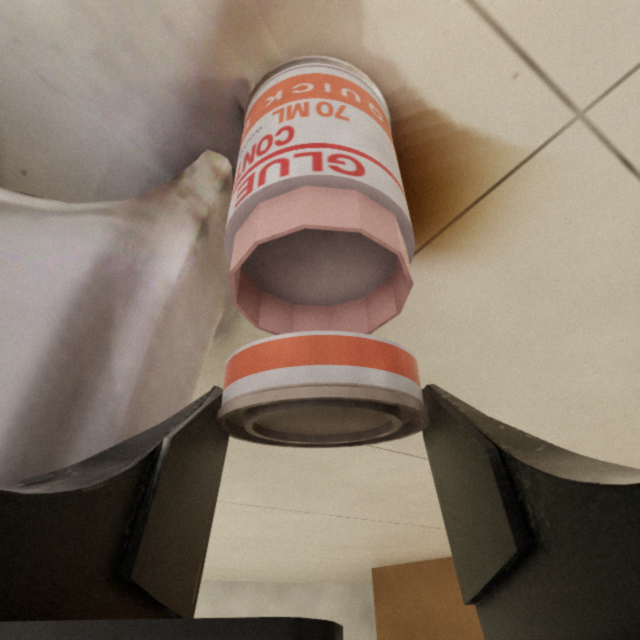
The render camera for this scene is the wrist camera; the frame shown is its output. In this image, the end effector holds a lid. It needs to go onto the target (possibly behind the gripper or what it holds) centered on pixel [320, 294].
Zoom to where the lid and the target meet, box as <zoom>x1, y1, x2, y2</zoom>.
<zoom>170, 180, 560, 570</zoom>
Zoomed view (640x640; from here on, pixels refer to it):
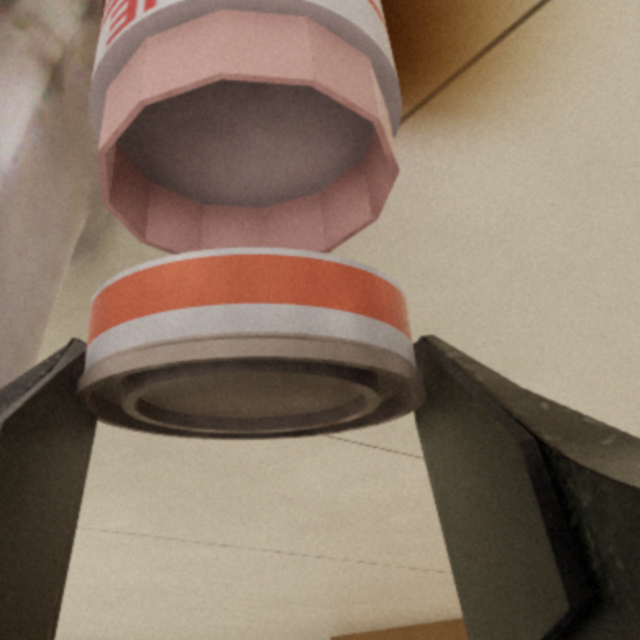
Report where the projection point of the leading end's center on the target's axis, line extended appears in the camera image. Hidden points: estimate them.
(249, 254)
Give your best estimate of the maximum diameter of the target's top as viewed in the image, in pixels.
300 px
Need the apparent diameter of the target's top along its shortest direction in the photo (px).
193 px
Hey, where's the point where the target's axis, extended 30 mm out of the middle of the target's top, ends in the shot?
(250, 317)
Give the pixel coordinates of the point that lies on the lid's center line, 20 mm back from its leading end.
(251, 407)
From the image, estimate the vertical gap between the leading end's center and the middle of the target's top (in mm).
16.5 mm
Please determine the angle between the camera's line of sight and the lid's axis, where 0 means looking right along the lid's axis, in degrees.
70 degrees
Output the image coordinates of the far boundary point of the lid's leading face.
(251, 361)
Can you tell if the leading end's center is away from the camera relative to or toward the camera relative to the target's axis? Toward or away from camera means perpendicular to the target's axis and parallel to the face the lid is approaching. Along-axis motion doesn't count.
Away
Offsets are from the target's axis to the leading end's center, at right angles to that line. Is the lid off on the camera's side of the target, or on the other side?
the other side
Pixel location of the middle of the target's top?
(247, 188)
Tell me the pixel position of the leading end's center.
(249, 315)
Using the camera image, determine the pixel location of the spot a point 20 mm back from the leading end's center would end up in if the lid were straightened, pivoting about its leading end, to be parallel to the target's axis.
(251, 403)
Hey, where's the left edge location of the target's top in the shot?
(98, 191)
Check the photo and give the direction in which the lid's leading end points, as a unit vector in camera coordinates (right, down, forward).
[-0.02, -0.88, 0.47]
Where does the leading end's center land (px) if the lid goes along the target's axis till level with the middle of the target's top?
(248, 253)
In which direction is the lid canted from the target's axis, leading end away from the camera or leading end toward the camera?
Toward
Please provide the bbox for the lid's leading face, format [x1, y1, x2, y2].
[91, 247, 406, 361]
